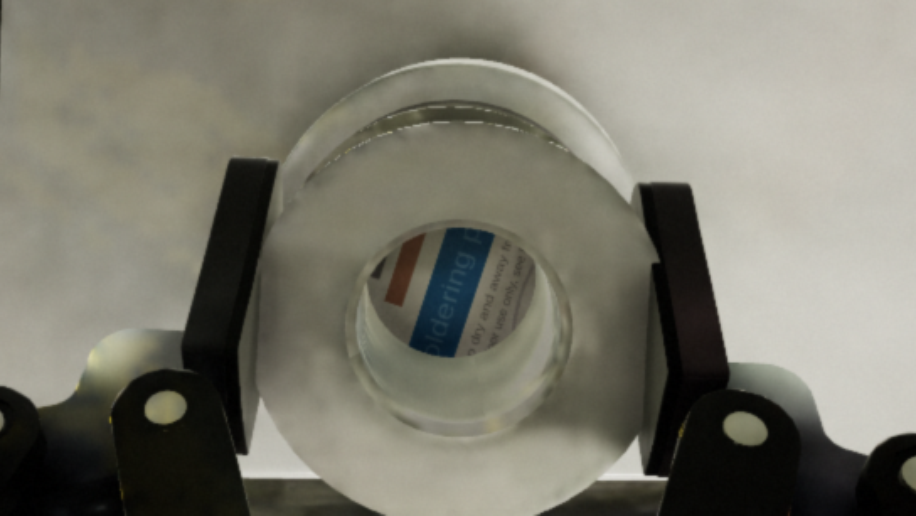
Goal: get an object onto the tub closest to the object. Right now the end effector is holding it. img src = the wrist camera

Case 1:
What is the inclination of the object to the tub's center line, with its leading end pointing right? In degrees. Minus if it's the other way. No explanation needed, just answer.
0
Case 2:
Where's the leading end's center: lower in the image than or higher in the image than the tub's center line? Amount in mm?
0 mm
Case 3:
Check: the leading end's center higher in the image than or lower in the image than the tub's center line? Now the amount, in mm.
0 mm
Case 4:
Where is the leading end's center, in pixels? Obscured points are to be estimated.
(451, 276)
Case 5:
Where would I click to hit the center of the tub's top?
(452, 268)
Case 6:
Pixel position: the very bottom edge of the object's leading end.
(450, 445)
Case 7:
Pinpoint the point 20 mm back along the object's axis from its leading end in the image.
(453, 298)
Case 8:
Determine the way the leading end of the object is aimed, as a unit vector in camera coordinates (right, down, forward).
[0.00, -0.10, 0.99]
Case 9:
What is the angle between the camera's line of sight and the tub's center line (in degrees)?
10
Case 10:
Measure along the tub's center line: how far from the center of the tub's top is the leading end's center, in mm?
Unclear when looking along the axis: probably 0 to 18 mm. A look from the side would help.
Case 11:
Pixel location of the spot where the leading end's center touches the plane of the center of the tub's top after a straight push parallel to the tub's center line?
(450, 267)
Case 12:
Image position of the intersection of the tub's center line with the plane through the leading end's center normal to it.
(452, 276)
